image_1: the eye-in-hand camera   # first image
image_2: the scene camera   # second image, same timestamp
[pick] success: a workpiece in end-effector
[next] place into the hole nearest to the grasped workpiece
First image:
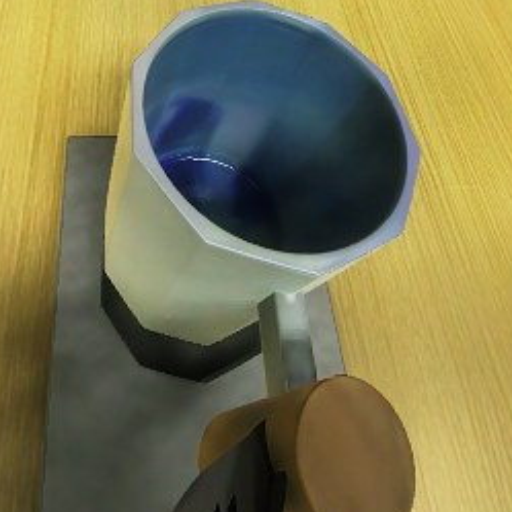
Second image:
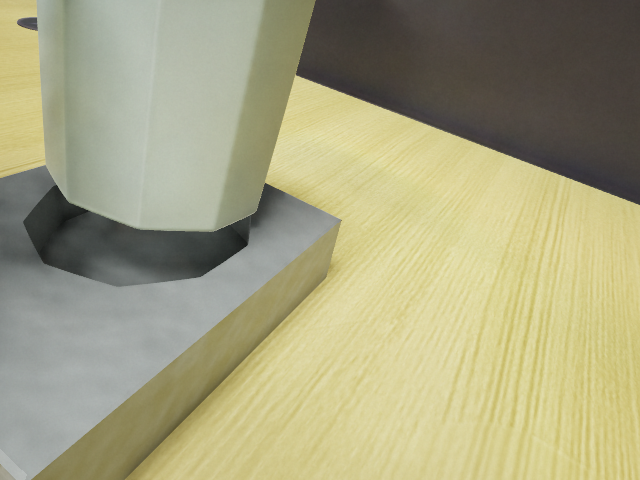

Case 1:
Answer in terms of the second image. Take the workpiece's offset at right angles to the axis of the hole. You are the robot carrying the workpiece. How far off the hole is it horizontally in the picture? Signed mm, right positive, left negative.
+6.2 mm
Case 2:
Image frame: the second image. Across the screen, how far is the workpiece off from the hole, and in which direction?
6.2 mm to the right
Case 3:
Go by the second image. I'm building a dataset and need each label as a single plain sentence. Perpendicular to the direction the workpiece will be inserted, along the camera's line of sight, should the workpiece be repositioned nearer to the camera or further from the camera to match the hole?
It should be repositioned nearer to the camera.
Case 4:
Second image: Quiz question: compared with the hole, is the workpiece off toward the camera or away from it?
Away from it
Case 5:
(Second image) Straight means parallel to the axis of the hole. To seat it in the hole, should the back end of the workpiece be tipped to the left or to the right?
left
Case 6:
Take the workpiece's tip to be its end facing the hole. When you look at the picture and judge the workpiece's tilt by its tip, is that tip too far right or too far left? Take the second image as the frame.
The tip is too far left.
